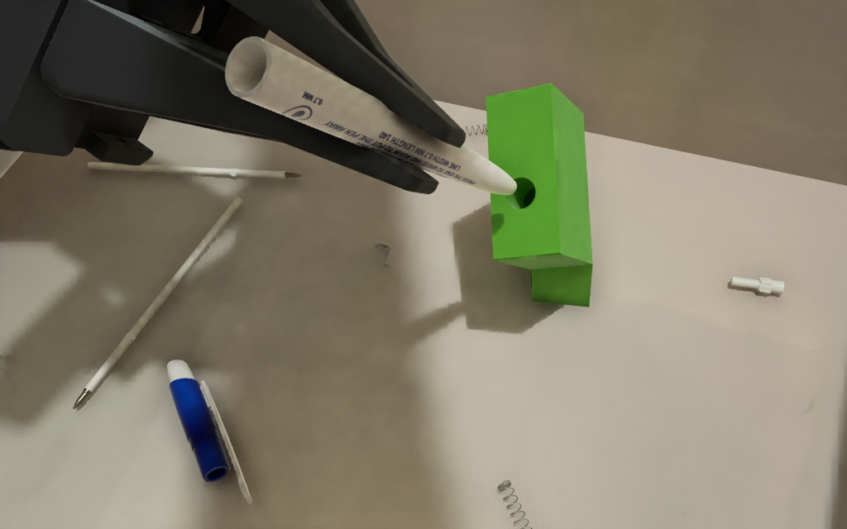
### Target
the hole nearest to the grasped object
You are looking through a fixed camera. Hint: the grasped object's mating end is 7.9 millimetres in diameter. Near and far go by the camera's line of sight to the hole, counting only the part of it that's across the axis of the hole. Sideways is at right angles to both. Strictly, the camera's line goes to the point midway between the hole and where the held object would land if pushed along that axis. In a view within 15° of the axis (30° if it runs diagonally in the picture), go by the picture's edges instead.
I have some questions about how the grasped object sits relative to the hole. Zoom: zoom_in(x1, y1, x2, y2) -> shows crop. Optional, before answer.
zoom_in(450, 140, 560, 250)
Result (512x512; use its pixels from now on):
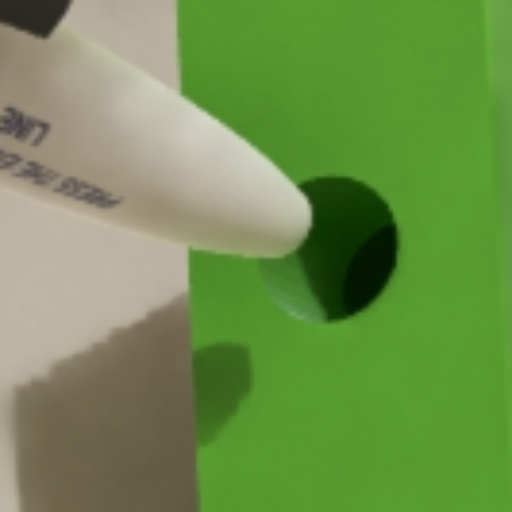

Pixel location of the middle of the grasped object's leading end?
(279, 222)

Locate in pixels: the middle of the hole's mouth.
(327, 249)

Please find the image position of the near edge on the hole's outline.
(390, 279)

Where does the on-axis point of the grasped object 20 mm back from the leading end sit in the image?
(134, 155)

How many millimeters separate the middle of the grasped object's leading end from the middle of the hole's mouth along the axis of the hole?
13 mm

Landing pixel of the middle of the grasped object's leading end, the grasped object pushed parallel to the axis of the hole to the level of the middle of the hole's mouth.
(352, 258)

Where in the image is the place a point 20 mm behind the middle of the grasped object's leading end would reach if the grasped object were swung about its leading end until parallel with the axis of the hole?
(149, 158)

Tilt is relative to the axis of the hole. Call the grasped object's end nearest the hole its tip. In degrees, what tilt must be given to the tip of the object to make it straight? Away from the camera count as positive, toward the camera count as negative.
+3°

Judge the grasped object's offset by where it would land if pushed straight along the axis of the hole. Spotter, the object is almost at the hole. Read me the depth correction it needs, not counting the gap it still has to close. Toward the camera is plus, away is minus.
-2 mm
